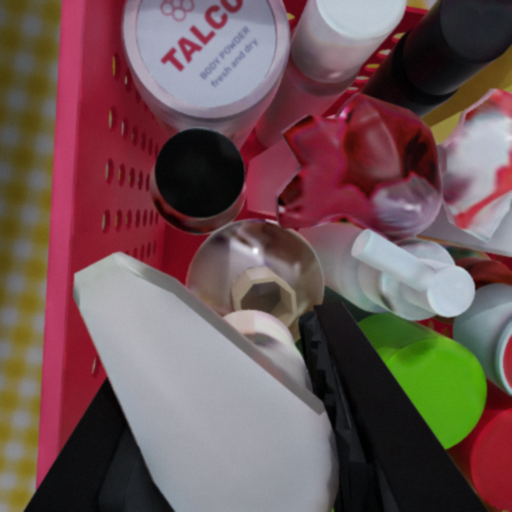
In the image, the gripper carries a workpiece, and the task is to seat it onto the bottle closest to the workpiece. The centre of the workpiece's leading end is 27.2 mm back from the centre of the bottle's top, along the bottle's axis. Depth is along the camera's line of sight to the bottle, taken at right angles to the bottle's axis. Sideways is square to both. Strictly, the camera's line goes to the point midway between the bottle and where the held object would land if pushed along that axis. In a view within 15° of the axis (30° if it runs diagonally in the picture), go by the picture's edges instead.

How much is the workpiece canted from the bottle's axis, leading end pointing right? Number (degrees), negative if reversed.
5
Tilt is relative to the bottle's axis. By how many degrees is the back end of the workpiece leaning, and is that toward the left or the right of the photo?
5°, toward the left.
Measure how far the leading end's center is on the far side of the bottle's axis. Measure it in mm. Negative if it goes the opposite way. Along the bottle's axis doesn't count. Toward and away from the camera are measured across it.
1.9
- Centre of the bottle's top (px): (266, 307)
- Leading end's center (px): (248, 356)
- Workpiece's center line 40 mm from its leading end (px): (253, 452)
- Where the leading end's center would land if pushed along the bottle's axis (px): (239, 325)
